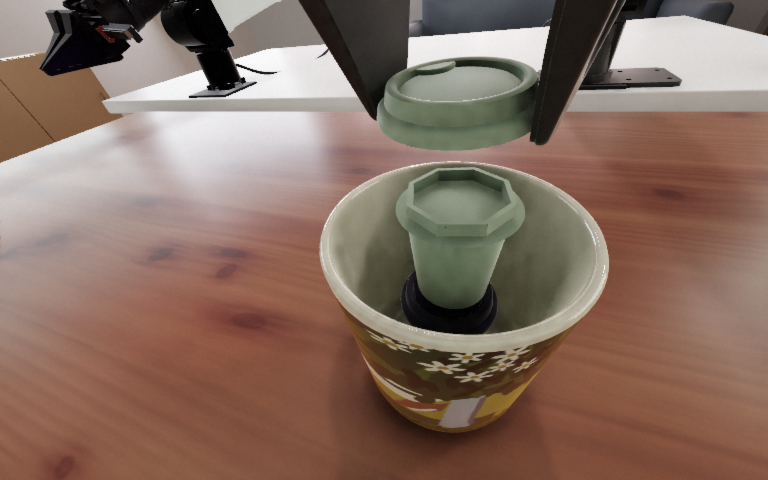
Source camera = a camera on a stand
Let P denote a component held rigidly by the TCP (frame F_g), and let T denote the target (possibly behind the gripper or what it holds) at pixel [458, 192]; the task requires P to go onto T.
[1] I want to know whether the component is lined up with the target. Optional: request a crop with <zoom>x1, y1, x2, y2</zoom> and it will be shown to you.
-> <zoom>360, 0, 630, 270</zoom>
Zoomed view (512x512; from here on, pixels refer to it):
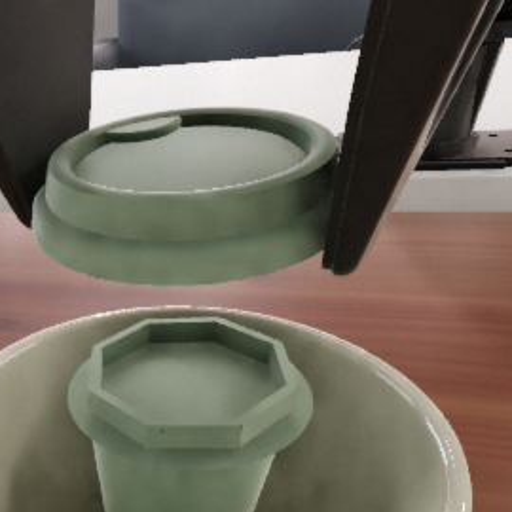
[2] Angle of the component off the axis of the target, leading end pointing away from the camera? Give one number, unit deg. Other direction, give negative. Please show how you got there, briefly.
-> Leading end at (181, 212)
10 mm back along its center line: (186, 117)
If it were straight, that would be at (187, 115)
The difference has a component of 1.4 px closer to the camera
At about 1.97 px/mm, that's 1.4 / 1.97 = 0.7 mm
Its top leans asin(0.7 / 10) = 4° that way, so its leading end points farther from the camera
Answer: +4
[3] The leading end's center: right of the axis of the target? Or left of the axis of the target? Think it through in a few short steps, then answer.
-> Leading end at (181, 212), target at (186, 364)
Gap along the axis ≈ 21.5 mm
Pushed straight on, it lands at (172, 365)
Its miss has a component of 14.1 px left
Scale that way ≈ 7.03 px/mm
Offset = 14.1 / 7.03 = 2.0 mm
Answer: Left
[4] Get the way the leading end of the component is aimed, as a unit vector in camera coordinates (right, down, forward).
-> [0.12, 0.70, 0.70]
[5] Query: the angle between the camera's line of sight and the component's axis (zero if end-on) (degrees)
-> 68°
